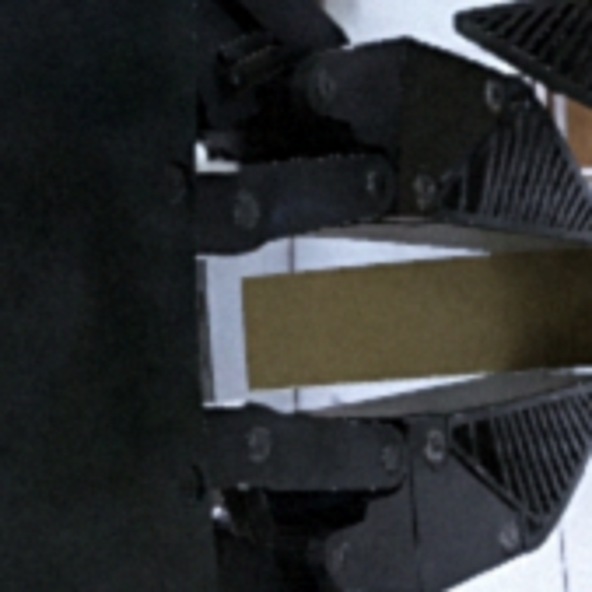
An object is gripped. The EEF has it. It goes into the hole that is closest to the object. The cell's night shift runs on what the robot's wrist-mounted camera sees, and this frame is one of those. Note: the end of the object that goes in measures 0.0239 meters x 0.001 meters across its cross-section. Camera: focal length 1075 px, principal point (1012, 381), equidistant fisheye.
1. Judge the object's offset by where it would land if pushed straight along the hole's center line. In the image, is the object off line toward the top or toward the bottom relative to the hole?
Toward the top

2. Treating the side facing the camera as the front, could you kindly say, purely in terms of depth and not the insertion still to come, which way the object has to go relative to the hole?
Toward the back

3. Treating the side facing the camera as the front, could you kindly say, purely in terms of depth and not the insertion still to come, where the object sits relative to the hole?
In front of it
